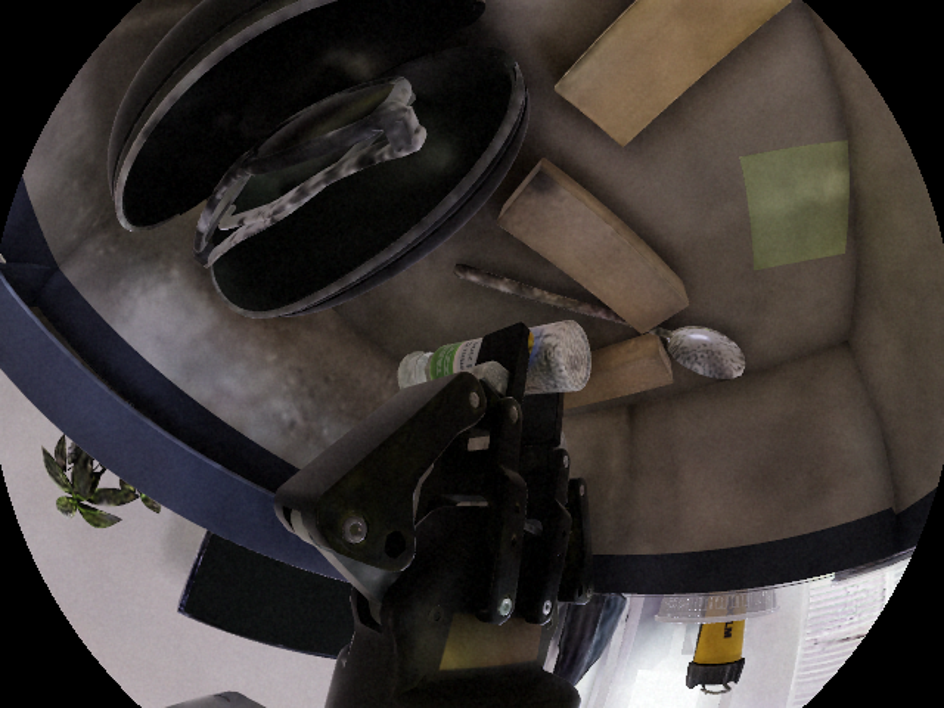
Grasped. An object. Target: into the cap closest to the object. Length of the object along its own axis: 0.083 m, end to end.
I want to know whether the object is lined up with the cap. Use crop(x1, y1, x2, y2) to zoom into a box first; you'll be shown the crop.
crop(420, 250, 630, 460)
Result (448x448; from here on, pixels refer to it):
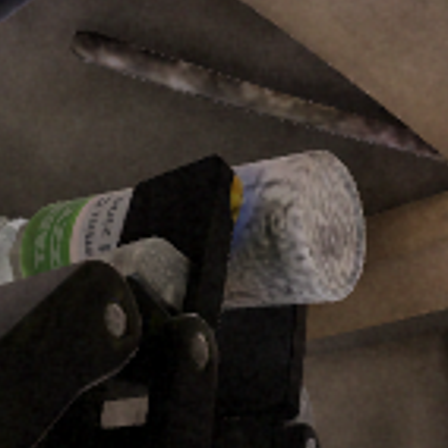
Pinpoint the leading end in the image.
(44, 261)
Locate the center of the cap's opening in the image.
(29, 269)
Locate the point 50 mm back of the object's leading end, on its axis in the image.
(197, 242)
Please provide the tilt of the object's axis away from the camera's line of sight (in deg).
41°
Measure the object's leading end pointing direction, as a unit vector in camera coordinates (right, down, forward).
[-0.71, 0.12, 0.69]
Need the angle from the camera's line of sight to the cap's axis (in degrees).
44°
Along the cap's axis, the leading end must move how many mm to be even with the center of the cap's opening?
6.2 mm
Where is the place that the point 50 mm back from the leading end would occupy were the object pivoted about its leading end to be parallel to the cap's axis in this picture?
(199, 203)
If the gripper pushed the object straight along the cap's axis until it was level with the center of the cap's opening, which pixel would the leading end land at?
(28, 267)
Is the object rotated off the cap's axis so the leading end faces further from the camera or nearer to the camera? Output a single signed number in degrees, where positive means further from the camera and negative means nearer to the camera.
6
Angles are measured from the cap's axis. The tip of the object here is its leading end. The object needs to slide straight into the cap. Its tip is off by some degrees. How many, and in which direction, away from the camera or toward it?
6 degrees, away from the camera.
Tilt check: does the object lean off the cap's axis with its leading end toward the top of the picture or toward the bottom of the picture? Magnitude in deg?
up, 9°
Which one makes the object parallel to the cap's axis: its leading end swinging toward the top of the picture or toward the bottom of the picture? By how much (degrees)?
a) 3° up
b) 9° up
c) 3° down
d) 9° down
d
